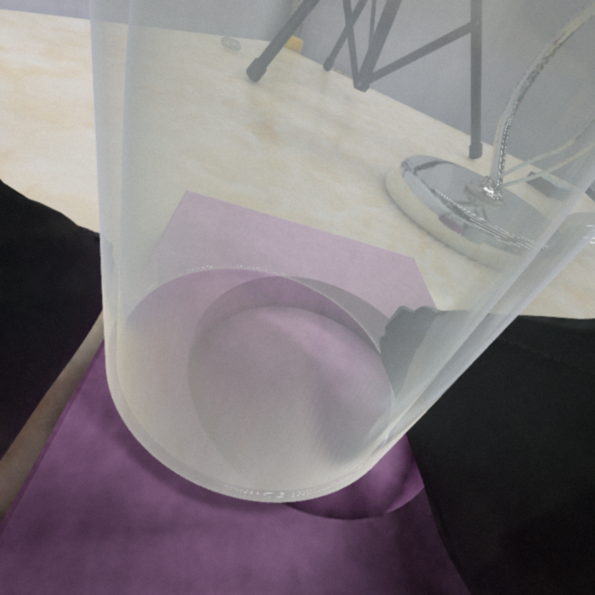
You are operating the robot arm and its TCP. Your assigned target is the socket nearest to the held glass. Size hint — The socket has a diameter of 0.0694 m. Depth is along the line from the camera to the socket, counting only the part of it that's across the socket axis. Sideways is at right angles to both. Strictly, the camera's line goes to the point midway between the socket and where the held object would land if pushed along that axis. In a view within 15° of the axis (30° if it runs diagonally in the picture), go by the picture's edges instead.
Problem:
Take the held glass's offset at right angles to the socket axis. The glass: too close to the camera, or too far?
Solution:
Too close
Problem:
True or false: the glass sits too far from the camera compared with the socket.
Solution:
False
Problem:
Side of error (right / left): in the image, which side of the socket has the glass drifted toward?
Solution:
Left
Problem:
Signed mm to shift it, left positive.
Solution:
-14.6 mm
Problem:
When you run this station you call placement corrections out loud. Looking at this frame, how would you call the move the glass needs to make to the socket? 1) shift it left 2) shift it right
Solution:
2
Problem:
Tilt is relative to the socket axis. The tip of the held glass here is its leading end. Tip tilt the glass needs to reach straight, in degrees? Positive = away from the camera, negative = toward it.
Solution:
+5°
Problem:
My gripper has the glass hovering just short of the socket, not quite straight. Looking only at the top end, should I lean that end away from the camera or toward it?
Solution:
Toward the camera.
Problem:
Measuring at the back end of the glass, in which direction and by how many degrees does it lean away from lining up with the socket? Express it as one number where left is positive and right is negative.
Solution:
+3°
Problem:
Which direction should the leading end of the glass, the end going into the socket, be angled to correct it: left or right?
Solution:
left
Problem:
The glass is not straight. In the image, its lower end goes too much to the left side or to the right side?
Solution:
right
